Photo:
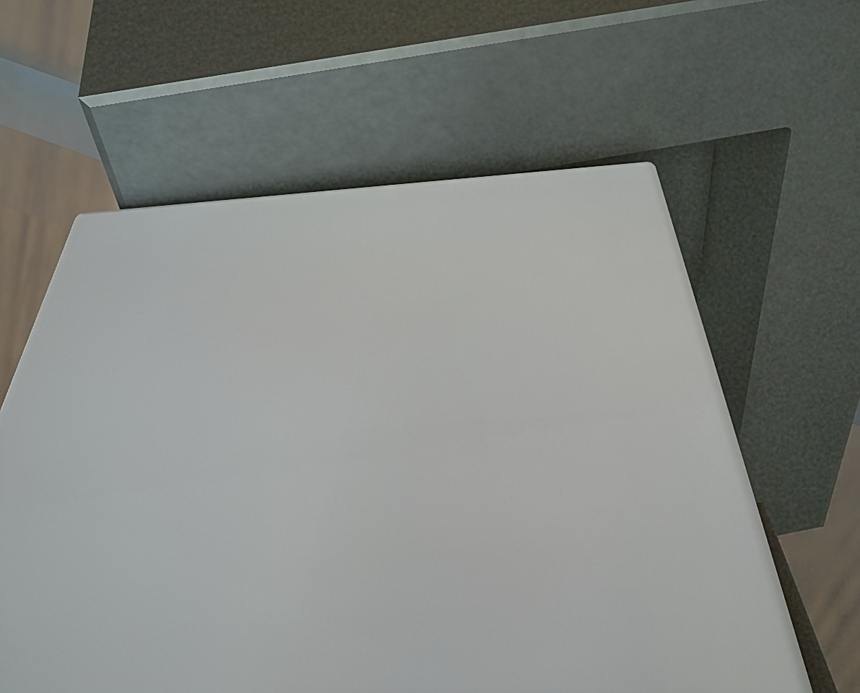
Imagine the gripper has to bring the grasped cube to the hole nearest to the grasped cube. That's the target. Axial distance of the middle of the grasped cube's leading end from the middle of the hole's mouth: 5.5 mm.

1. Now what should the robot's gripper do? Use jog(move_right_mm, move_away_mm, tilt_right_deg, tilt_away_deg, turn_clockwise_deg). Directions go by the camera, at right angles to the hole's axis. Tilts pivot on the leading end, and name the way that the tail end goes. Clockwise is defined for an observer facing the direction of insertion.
jog(19.1, 8.1, 8, 2, 1)
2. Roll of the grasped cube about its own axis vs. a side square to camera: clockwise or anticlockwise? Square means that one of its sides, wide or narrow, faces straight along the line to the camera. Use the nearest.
anticlockwise
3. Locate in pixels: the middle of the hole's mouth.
(536, 363)
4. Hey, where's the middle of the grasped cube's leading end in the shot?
(398, 387)
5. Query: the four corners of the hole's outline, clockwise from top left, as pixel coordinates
(256, 216), (792, 125), (734, 466), (342, 543)
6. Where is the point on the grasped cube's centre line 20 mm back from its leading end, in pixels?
(397, 507)
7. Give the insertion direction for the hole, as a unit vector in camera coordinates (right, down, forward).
[-0.18, -0.68, 0.71]
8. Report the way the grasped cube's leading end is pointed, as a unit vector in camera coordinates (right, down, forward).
[-0.03, -0.69, 0.73]
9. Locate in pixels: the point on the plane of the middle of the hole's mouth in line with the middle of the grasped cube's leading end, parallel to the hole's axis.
(393, 359)
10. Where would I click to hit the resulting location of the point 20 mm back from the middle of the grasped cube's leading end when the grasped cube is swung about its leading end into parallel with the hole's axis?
(422, 505)
